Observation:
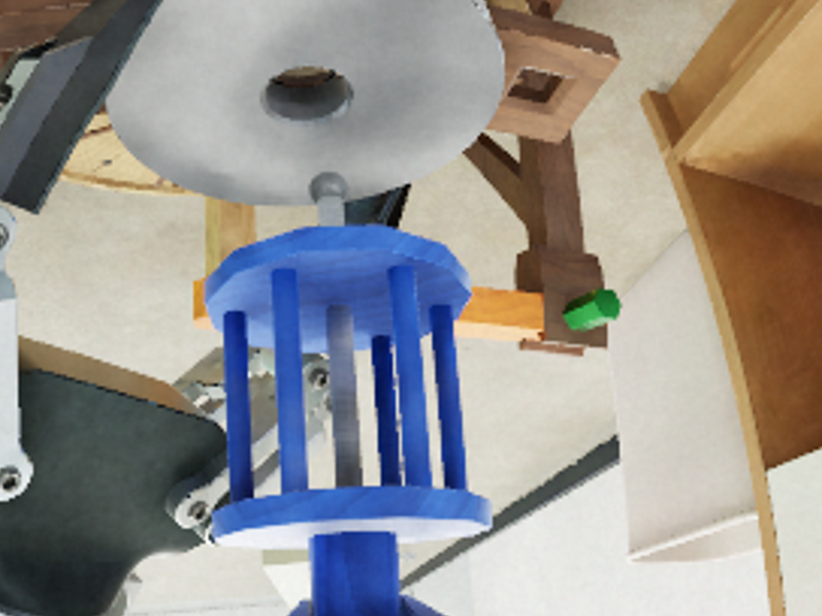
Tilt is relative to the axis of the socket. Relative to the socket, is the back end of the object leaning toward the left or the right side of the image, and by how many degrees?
Toward the left side, 2 degrees
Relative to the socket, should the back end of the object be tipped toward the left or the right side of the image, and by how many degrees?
Toward the right side, 2 degrees
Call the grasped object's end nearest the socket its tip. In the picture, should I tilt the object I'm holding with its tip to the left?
Yes
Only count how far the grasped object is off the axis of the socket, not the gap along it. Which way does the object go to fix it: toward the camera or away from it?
Toward the camera, 9.4 mm.
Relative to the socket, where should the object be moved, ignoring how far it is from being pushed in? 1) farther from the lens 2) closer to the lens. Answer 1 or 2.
2
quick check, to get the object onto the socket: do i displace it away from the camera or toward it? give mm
toward the camera, 9.4 mm
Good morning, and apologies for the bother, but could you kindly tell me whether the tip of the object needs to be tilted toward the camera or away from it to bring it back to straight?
Away
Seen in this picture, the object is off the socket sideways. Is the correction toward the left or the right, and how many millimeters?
Toward the left, 2.2 mm
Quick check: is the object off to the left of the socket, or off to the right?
It's off to the right.
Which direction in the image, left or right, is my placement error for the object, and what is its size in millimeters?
Right, 2.2 mm
